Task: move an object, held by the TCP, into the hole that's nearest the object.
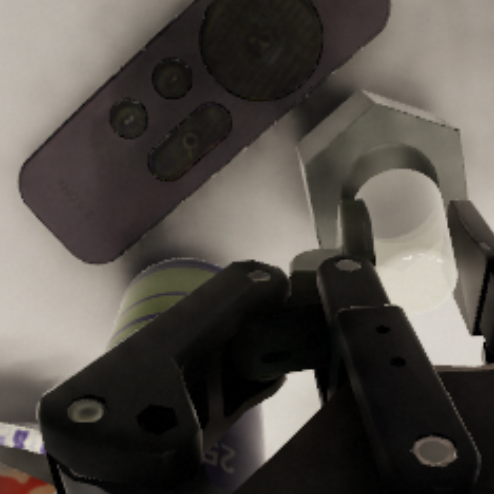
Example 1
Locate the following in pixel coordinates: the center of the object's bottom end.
[397, 207]

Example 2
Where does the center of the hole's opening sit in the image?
[390, 192]

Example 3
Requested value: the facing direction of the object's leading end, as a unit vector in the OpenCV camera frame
[0.02, -0.42, 0.91]

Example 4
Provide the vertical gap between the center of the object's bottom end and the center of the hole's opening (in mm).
6.2 mm

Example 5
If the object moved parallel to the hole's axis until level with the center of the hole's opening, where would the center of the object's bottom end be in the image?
[392, 200]

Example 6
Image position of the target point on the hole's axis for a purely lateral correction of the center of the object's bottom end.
[395, 198]

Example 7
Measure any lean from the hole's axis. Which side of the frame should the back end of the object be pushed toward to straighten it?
Right

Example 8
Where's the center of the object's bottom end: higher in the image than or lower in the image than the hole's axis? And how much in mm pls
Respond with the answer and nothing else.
Lower, 2.9 mm

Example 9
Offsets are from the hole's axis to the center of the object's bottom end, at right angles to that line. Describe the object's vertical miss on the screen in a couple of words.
Too far down

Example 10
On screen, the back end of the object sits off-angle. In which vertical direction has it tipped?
Down

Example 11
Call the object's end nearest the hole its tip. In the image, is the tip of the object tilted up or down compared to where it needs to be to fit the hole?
up

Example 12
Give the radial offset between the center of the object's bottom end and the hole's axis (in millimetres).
3.0 mm
